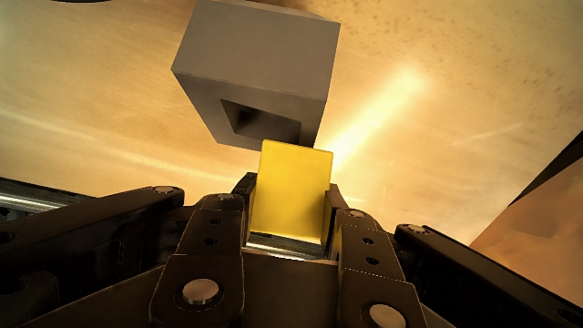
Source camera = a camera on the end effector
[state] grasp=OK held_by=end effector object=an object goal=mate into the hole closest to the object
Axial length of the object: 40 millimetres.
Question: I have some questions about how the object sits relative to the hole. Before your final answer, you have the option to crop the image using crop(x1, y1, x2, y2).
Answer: crop(150, 60, 370, 280)
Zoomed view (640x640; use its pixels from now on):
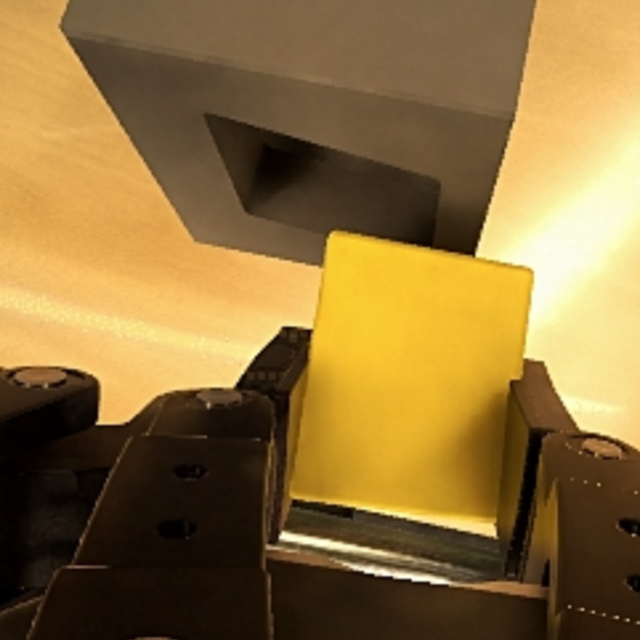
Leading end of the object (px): (432,268)
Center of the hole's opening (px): (332,198)
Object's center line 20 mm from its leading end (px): (415,383)
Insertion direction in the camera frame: [0.20, -0.93, 0.30]
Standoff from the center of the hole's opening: 0.005 m
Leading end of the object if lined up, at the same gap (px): (326,223)
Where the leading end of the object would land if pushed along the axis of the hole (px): (436,244)
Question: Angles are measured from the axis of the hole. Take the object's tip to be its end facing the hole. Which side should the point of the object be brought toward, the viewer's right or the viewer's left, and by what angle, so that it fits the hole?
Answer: The viewer's right, 4°
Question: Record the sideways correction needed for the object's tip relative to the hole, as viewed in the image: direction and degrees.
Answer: Right, 4°
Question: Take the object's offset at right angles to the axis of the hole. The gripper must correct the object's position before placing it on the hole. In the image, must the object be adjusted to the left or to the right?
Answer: To the left
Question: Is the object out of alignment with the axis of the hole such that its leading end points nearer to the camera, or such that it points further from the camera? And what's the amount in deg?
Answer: Nearer, 9°
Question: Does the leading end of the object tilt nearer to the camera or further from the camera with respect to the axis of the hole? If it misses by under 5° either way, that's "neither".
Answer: Nearer
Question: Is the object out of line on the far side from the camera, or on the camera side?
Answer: On the far side from the camera, 9 mm.
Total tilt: 9°
